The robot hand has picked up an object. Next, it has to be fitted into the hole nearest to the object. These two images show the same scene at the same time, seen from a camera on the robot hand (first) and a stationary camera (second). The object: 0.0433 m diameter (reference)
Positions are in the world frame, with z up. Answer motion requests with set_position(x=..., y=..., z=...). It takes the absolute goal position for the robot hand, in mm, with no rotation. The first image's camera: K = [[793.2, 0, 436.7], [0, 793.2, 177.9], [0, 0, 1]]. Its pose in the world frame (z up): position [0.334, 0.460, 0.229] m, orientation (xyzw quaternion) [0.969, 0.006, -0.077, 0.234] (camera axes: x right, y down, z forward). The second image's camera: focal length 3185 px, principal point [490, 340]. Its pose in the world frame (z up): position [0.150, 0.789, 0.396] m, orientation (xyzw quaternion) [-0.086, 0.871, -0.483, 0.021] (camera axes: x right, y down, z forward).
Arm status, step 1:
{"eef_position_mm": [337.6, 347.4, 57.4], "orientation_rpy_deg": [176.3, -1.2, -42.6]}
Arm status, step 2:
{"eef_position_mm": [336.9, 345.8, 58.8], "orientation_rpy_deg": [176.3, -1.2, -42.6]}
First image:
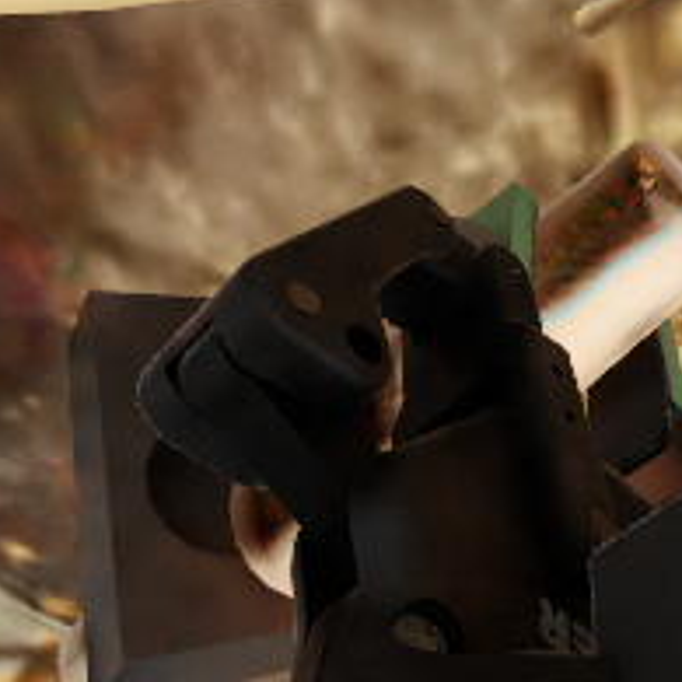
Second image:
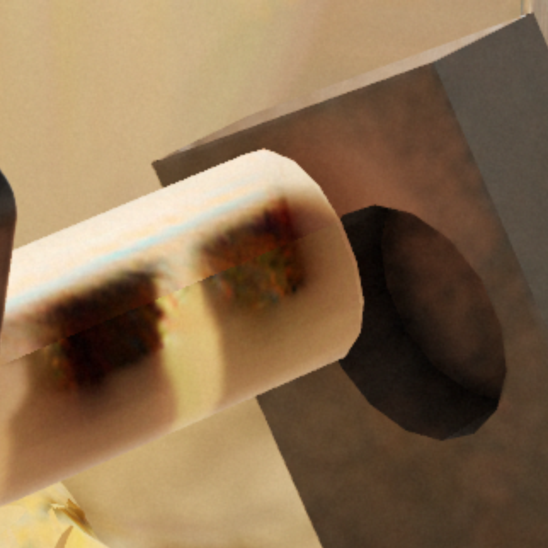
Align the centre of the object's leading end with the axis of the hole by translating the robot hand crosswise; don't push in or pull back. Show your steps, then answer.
Now at [336.9, 345.8, 58.8]
Move by [-19.3, 11.2, -9.8]
x: 336.9 - 19.3 = 317.6
y: 345.8 + 11.2 = 357.0
z: 58.8 - 9.8 = 49.0
Answer: set_position(x=317.6, y=357.0, z=49.0)
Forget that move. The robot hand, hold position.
set_position(x=336.9, y=345.8, z=58.8)
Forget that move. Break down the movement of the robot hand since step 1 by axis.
[-0.7, -1.6, 1.4]
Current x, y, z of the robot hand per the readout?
[336.9, 345.8, 58.8]
